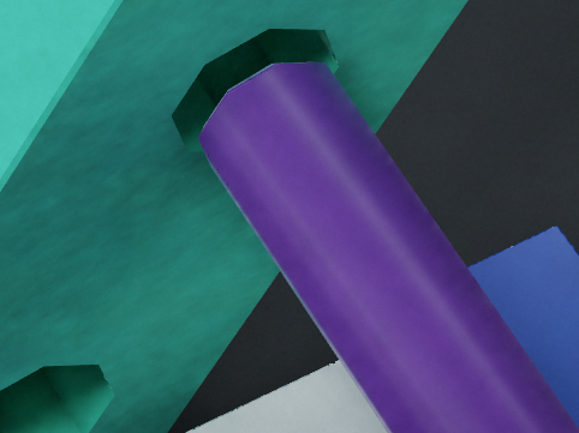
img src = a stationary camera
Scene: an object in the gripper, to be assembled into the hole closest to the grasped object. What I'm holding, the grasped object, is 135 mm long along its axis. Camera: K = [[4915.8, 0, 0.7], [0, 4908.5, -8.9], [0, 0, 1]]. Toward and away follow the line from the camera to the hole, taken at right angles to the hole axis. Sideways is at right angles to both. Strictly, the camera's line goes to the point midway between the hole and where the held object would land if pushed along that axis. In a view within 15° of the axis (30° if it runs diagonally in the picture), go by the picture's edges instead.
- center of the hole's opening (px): [255, 90]
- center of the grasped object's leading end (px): [261, 105]
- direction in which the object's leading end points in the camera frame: [-0.46, -0.71, 0.54]
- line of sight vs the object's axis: 60°
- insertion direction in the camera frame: [-0.42, -0.71, 0.57]
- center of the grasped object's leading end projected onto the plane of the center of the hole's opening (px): [252, 91]
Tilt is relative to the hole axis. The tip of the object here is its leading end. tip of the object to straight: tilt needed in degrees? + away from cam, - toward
+2°
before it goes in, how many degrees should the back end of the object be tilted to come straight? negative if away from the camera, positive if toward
+2°
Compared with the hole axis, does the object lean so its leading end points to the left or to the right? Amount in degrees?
left, 2°
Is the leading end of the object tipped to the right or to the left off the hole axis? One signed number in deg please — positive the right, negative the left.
-2
